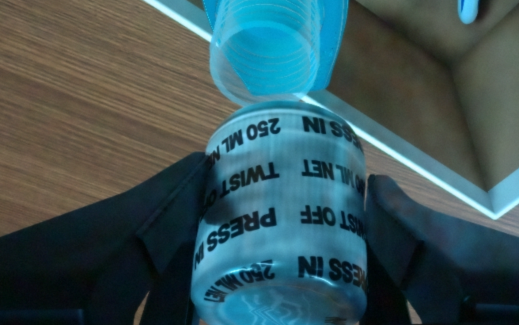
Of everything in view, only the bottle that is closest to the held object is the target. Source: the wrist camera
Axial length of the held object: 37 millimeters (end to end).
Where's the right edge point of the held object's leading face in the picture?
(359, 150)
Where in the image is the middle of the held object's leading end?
(285, 145)
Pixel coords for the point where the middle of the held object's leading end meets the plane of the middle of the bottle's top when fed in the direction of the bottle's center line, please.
(287, 106)
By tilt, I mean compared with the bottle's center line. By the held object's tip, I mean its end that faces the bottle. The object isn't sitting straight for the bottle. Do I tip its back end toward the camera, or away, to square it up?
Toward
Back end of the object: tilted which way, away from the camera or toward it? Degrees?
Away from the camera, 13.4°
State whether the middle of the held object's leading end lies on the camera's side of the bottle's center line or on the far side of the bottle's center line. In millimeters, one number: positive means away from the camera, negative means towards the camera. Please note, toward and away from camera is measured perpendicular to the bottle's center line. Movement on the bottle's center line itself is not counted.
10
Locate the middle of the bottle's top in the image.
(263, 67)
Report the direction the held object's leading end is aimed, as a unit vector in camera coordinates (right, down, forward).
[0.03, -0.74, 0.67]
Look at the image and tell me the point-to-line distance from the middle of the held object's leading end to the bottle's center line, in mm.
12
